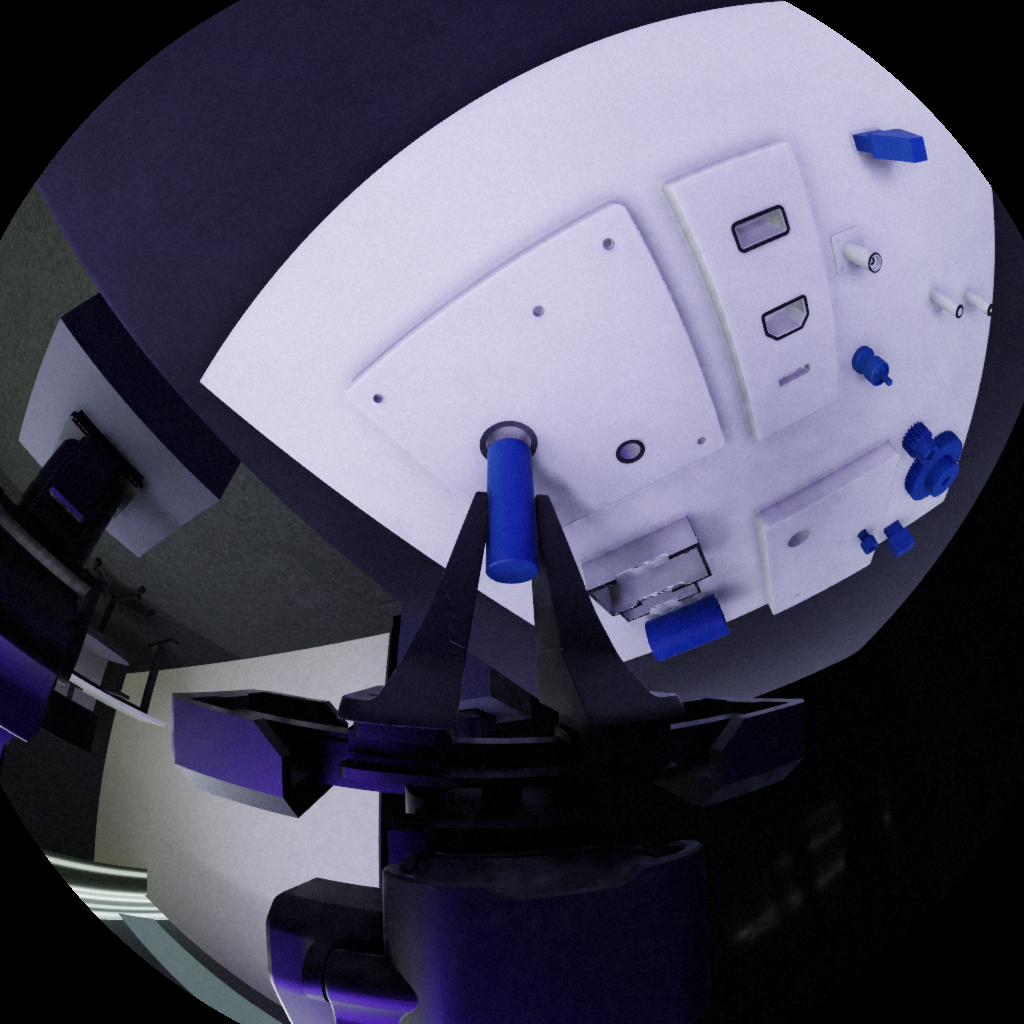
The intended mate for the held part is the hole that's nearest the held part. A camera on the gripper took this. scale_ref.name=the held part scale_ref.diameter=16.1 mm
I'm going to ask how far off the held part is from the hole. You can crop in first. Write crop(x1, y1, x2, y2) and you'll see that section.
crop(410, 400, 640, 630)
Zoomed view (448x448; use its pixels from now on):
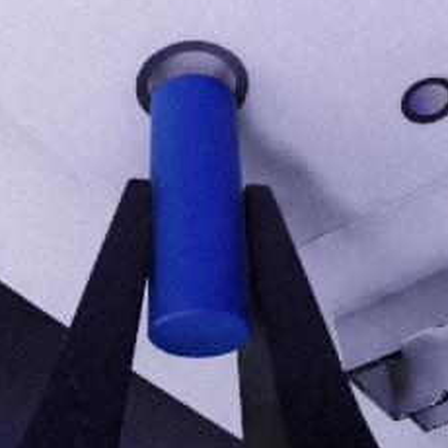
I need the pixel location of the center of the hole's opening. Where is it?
(192, 87)
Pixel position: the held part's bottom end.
(193, 102)
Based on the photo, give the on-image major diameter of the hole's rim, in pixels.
89 px
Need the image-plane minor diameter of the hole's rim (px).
70 px
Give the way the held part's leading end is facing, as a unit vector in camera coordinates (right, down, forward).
[-0.02, -0.82, 0.58]
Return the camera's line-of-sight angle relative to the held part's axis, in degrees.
46°
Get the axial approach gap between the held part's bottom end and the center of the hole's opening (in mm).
4.5 mm
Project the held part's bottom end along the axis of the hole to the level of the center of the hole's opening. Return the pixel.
(192, 88)
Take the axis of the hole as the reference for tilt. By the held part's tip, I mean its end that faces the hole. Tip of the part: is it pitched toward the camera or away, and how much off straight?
Toward, 7°
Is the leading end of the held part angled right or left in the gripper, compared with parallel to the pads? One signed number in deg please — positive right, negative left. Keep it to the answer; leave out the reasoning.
0
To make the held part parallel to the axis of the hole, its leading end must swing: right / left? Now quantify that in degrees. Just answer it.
left, 3°
